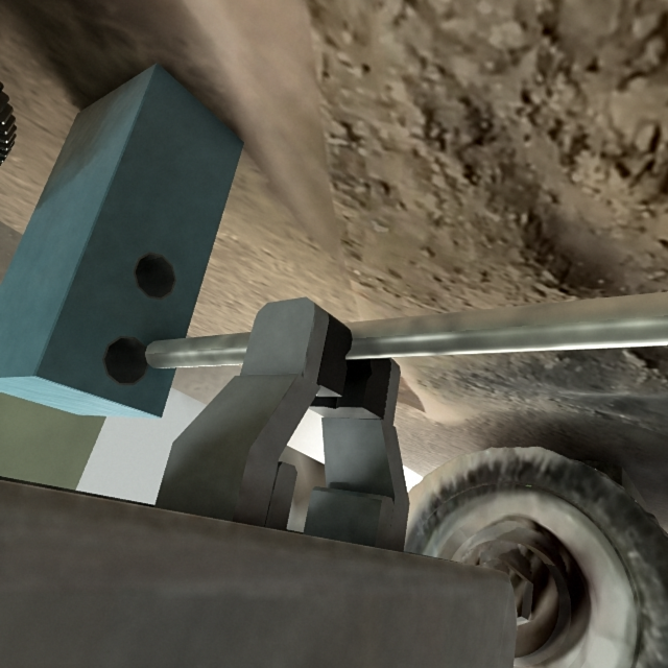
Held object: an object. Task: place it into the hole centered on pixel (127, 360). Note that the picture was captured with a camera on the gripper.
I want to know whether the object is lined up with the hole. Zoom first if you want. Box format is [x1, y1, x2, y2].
[80, 270, 260, 450]
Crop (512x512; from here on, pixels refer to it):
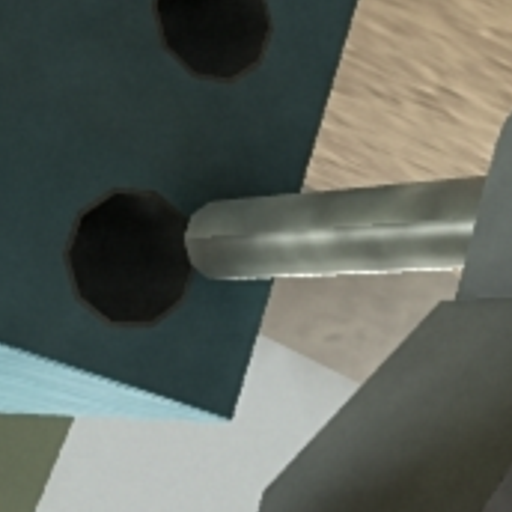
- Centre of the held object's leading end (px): (219, 240)
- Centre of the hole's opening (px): (133, 258)
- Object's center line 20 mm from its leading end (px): (336, 232)
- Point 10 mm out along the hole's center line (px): (187, 254)
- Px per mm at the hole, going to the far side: 8.6
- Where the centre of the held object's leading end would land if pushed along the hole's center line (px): (216, 240)
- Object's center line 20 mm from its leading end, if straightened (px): (333, 232)
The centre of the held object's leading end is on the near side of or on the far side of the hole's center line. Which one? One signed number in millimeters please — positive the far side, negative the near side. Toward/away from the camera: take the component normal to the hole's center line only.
10
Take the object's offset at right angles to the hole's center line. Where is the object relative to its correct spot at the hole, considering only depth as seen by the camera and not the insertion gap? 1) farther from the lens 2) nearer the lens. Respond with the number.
1
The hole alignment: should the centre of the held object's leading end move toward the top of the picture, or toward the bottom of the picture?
Down
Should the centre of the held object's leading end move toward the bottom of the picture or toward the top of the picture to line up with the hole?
Down
